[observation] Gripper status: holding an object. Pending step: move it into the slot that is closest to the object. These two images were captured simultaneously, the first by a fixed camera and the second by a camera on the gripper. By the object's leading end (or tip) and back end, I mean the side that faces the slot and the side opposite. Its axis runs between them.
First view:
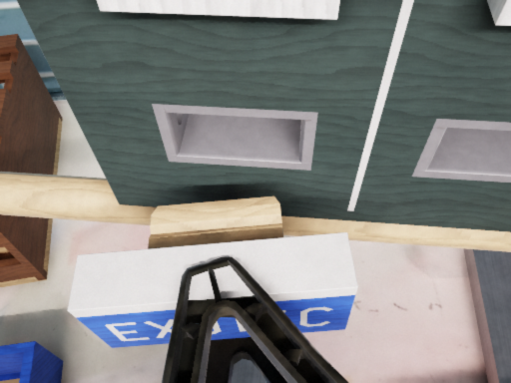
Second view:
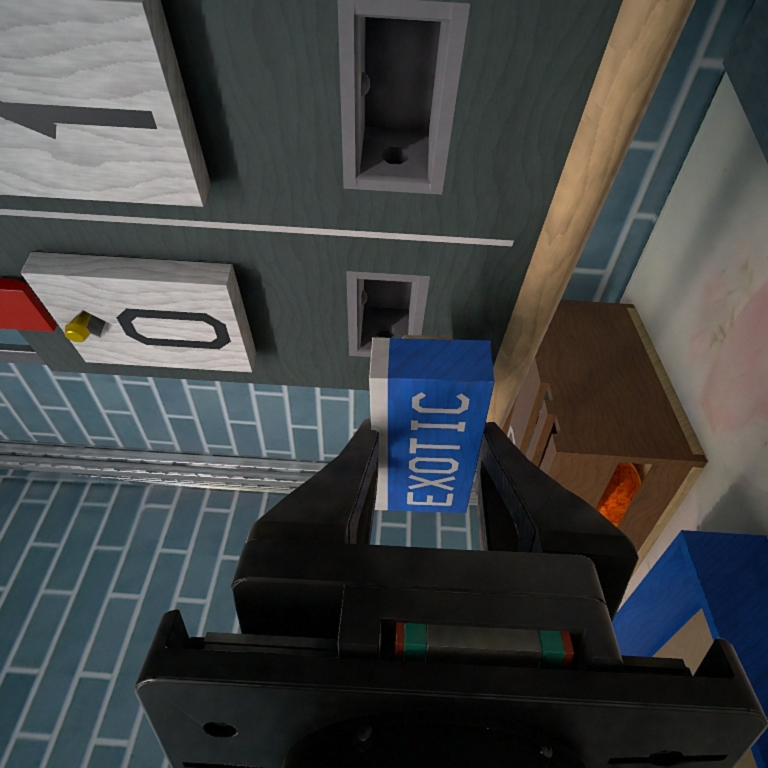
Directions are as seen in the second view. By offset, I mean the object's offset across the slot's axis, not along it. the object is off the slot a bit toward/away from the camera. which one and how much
away, 5.0 mm
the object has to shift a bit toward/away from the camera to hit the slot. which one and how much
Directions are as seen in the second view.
toward, 5.0 mm
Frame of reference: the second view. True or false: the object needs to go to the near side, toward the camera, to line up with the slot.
True
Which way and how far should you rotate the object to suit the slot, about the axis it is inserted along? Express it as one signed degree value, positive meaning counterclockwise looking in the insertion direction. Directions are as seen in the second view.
-2.5°
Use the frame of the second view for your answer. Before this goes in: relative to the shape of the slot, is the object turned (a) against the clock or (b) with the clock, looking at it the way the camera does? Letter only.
a
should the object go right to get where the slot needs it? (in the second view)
no
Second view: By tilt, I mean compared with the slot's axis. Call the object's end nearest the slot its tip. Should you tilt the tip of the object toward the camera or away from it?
toward
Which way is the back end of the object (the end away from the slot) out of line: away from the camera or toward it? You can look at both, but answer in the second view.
Toward it
